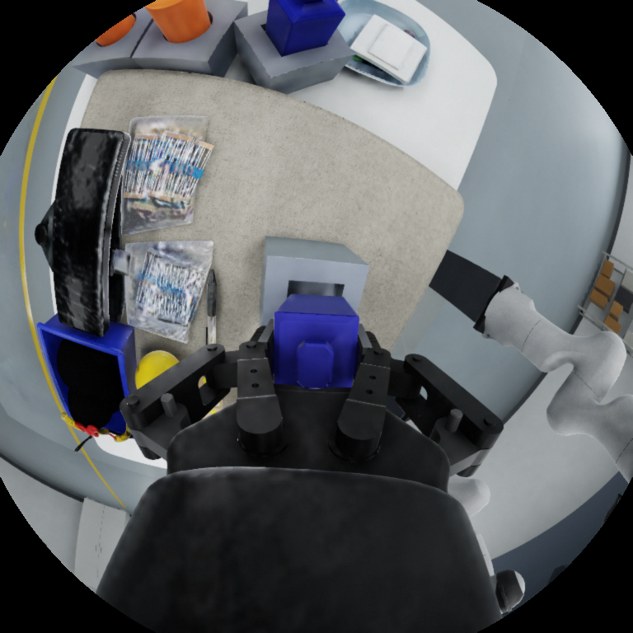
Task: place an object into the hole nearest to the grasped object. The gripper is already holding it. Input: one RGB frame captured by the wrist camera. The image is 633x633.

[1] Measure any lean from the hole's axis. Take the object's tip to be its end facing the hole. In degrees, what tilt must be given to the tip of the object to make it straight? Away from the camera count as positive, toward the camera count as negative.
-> -23°
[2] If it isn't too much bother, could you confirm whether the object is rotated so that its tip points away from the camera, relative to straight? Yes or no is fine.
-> Yes
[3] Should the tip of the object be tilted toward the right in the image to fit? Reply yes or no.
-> no
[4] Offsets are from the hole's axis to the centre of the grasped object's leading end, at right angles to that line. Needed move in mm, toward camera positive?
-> 3 mm
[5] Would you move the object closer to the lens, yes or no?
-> Yes
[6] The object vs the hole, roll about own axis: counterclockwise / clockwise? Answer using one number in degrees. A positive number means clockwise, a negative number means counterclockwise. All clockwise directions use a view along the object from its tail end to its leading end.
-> -4
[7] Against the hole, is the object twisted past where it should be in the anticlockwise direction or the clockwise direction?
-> anticlockwise
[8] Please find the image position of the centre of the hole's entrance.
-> (313, 307)
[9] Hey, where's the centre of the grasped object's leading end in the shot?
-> (315, 321)
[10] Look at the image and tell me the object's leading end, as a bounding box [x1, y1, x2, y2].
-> [288, 293, 344, 347]
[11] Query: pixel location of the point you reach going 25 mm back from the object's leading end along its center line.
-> (315, 329)
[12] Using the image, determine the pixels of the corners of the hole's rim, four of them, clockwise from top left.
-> (288, 280), (344, 283), (333, 331), (282, 330)
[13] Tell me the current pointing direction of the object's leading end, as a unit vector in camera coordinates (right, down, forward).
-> [0.01, -0.21, 0.98]
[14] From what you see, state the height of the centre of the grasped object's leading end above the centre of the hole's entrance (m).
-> 0.017
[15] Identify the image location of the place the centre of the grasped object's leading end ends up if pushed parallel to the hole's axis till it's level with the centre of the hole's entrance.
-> (311, 311)
